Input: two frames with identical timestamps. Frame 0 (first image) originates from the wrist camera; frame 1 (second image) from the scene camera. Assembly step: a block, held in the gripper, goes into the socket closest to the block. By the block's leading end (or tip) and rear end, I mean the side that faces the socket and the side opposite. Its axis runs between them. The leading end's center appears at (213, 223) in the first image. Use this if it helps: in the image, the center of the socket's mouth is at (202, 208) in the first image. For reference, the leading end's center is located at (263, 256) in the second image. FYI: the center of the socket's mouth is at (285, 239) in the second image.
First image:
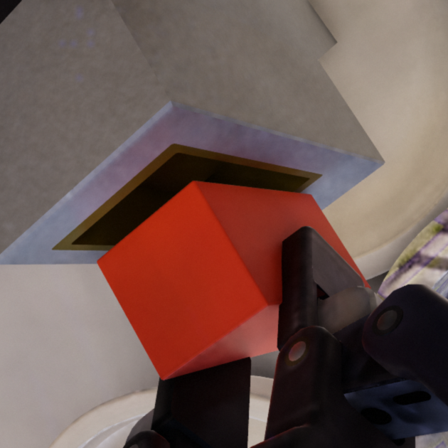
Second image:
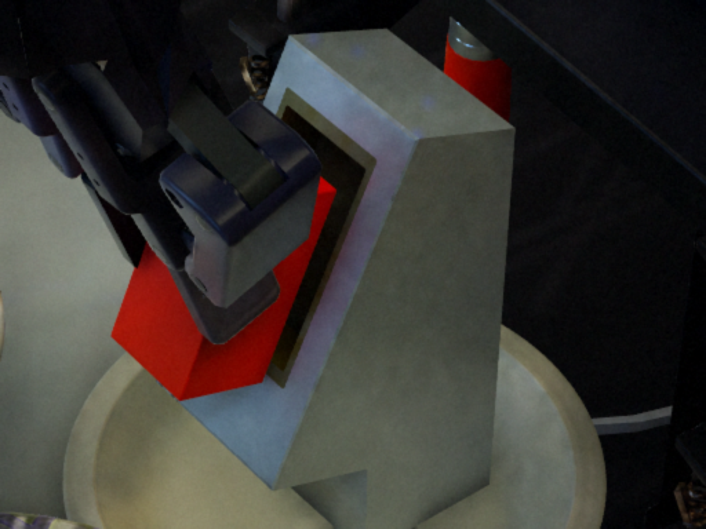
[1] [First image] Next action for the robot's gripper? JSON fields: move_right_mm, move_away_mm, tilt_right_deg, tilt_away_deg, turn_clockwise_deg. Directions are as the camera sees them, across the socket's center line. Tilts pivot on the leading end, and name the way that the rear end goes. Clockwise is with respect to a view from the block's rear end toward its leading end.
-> {"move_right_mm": -0.4, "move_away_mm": -7.4, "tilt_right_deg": -1, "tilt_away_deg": -1, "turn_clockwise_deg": 0}
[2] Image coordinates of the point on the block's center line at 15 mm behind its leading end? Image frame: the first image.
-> (245, 277)
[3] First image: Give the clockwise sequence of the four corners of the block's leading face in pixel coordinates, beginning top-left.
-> (94, 261), (192, 179), (311, 193), (228, 256)
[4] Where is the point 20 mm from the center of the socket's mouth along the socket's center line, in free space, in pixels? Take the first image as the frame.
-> (245, 283)
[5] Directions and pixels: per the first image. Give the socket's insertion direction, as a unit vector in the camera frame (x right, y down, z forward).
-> [-0.48, -0.84, 0.27]
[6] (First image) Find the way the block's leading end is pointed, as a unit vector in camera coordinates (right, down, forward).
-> [-0.49, -0.84, 0.25]
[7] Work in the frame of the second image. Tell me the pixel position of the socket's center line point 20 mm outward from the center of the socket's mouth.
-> (228, 247)
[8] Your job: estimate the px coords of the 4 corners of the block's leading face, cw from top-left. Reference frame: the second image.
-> (264, 127), (338, 189), (263, 383), (193, 319)
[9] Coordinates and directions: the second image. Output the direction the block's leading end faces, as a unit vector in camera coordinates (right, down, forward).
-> [0.69, -0.13, 0.71]
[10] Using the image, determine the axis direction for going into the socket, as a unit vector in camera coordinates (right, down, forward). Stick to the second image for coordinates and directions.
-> [0.68, -0.11, 0.72]
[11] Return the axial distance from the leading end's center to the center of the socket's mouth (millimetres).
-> 2.1
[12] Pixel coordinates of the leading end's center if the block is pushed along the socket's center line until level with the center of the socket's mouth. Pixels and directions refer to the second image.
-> (269, 255)
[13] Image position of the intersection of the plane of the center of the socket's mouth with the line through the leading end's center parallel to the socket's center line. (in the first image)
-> (209, 216)
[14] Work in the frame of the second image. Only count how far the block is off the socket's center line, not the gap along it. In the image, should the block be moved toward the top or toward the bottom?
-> Top
